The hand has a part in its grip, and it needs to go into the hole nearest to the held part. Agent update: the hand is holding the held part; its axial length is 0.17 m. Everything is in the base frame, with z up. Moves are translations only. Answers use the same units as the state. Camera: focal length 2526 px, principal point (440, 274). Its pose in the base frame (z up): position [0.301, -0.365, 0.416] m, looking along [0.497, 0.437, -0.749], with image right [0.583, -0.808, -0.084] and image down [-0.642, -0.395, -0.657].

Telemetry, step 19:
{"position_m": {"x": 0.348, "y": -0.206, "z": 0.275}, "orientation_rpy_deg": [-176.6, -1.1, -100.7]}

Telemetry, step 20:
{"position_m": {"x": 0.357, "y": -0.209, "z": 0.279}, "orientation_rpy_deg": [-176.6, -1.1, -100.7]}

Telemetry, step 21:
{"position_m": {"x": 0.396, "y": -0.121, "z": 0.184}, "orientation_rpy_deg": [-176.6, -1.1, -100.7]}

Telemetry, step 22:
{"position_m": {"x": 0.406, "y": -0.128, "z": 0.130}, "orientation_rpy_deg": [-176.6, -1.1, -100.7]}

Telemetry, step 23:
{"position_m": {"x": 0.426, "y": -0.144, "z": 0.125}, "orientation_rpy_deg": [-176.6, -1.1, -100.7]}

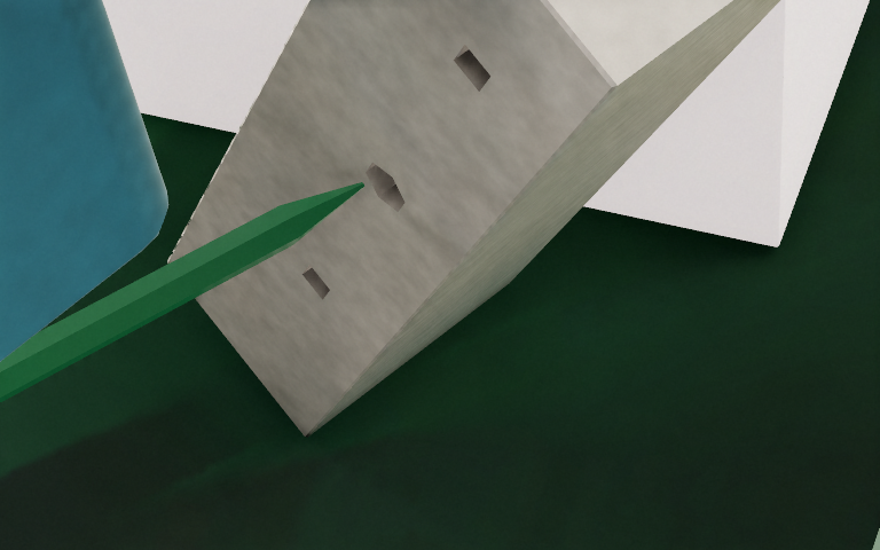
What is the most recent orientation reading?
[-176.6, -1.1, -100.7]
